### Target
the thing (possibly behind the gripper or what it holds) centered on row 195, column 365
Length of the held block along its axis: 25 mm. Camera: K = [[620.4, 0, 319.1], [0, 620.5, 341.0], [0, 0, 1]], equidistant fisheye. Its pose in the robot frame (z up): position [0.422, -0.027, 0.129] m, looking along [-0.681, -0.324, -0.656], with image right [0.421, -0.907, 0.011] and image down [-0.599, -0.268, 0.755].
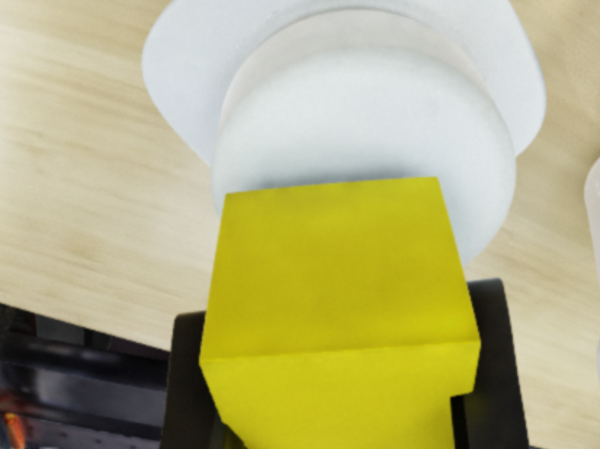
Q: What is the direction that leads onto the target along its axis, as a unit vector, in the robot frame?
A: [0.00, 0.00, -1.00]

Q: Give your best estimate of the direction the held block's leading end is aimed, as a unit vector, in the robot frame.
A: [0.01, 0.00, -1.00]

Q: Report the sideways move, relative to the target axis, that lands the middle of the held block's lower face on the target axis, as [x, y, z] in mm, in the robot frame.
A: [8.2, 0.1, 0.0]

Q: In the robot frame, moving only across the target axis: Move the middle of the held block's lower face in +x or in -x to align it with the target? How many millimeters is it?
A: 8 mm +x

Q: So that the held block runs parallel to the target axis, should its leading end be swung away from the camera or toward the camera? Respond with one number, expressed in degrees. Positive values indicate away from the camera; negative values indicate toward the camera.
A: 0

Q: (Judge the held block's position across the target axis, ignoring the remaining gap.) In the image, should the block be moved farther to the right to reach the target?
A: Yes

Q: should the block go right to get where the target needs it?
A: yes

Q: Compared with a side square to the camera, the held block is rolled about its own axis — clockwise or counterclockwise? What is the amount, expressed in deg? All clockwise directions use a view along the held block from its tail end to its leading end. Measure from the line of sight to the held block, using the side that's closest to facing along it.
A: 2 degrees counterclockwise

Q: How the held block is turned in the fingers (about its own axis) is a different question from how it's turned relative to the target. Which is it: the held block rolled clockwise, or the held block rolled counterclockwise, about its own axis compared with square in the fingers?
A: Clockwise

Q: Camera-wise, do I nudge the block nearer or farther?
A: nearer

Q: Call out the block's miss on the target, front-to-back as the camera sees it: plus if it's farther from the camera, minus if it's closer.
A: +7 mm
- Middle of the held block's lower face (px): (338, 261)
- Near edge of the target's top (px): (355, 50)
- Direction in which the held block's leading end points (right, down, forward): [-0.01, -0.76, 0.65]
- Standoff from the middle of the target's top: 4 mm
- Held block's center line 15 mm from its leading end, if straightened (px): (343, 351)
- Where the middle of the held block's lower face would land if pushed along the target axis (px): (337, 241)
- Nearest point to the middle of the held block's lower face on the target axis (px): (368, 215)
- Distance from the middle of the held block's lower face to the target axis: 8 mm
